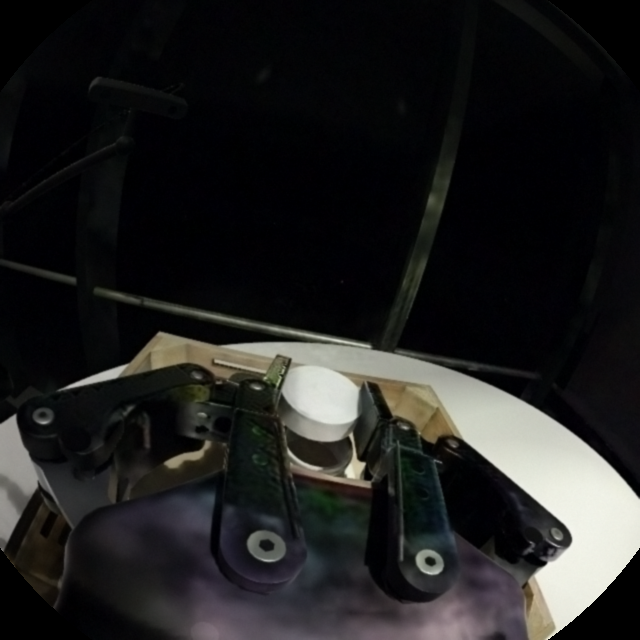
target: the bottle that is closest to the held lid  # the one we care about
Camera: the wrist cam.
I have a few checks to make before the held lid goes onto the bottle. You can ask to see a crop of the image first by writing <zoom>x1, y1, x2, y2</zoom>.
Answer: <zoom>260, 370, 420, 530</zoom>
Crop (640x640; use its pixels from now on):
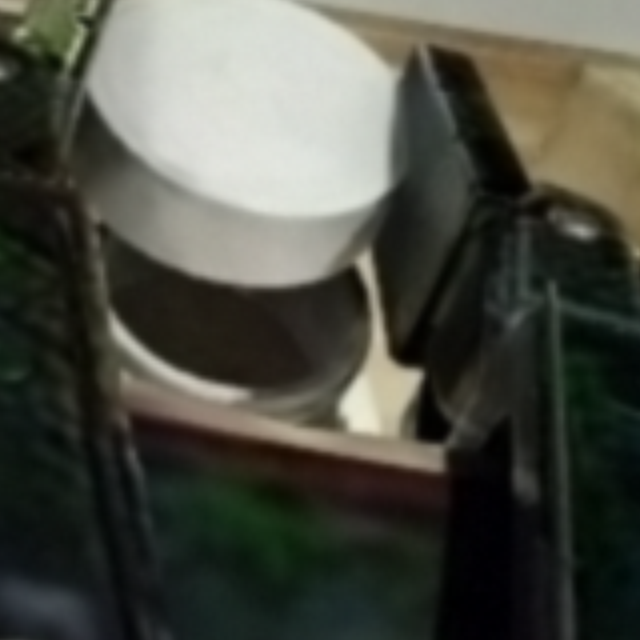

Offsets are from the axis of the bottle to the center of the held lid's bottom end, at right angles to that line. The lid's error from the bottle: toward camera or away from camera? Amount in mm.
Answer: Away from camera, 8.0 mm.

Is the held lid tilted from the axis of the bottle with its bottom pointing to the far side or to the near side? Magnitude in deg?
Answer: 0 deg

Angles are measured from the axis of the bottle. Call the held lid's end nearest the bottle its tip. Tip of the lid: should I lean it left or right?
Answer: Right.

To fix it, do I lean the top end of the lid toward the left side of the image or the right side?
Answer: Left side

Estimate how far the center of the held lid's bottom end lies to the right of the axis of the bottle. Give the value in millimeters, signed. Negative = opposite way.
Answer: -5.7

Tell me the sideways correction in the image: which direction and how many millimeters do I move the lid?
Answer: Right, 5.7 mm
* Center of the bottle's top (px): (231, 279)
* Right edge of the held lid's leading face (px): (383, 216)
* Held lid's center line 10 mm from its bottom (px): (250, 95)
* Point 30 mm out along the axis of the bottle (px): (306, 90)
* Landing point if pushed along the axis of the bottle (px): (203, 220)
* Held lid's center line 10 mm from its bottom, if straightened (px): (248, 94)
